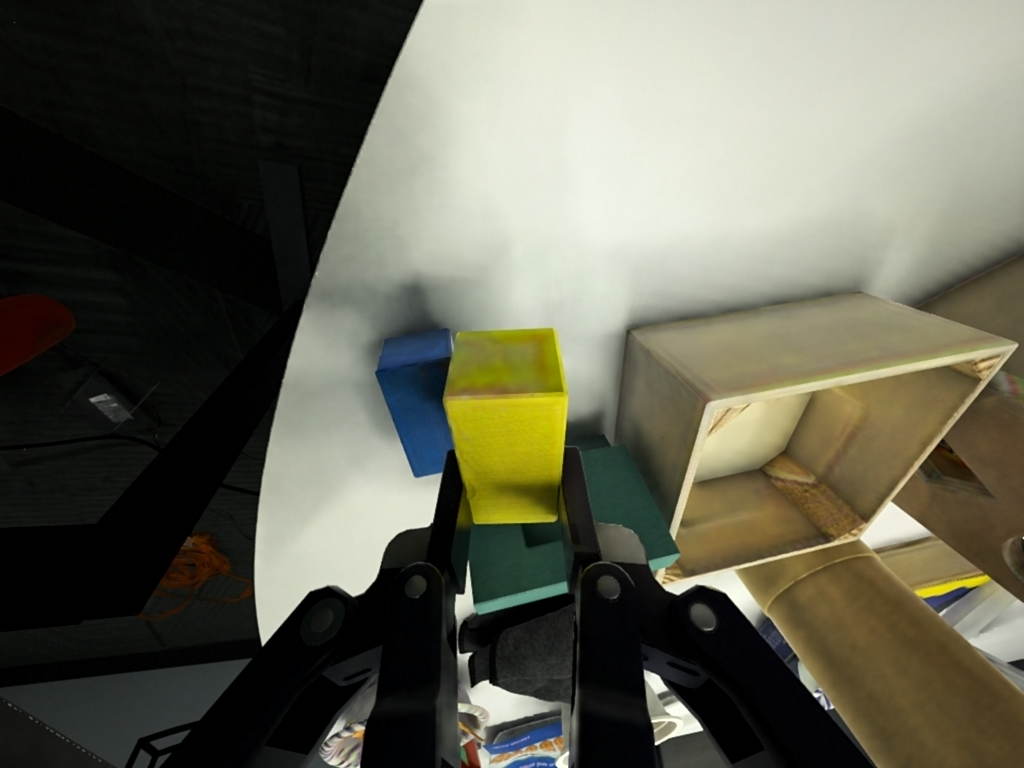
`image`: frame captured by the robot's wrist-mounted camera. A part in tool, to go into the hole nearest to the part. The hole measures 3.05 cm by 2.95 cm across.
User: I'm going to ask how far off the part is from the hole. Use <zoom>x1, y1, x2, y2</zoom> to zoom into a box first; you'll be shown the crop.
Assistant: <zoom>390, 330, 750, 690</zoom>
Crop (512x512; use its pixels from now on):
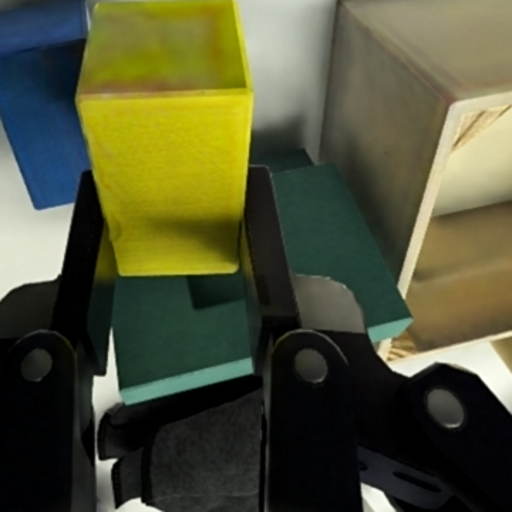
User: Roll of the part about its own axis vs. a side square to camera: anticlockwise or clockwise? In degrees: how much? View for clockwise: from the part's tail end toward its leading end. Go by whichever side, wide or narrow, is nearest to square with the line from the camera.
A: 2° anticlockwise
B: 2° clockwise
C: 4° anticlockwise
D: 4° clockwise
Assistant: D
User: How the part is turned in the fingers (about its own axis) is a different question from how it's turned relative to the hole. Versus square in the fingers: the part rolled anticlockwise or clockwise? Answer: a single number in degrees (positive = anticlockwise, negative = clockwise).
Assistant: 1
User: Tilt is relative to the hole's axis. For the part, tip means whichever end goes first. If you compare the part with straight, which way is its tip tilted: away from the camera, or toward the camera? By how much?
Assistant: Toward the camera, 6 degrees
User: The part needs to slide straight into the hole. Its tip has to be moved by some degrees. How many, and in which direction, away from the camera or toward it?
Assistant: 6 degrees, away from the camera.
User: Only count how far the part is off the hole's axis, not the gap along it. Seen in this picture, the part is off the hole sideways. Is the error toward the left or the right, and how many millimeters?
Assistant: Toward the left, 15 mm
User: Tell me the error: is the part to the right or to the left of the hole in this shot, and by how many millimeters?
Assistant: To the left, 15 millimeters
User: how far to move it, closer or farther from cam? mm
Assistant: farther, 8 mm
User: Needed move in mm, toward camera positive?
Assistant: -8 mm
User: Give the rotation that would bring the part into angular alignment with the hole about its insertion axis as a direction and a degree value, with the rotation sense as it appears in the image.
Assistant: anticlockwise 11 deg
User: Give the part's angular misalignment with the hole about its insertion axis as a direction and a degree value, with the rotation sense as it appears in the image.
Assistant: clockwise 11 deg
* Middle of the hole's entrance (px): [229, 252]
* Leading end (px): [177, 224]
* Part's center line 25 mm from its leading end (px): [171, 162]
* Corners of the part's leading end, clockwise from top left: [125, 181], [228, 178], [238, 274], [117, 277]
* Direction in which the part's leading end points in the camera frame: [0.05, 0.74, 0.67]
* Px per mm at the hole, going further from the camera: 3.1
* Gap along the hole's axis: 36 mm
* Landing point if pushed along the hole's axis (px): [182, 276]
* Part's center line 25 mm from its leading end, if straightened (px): [171, 172]
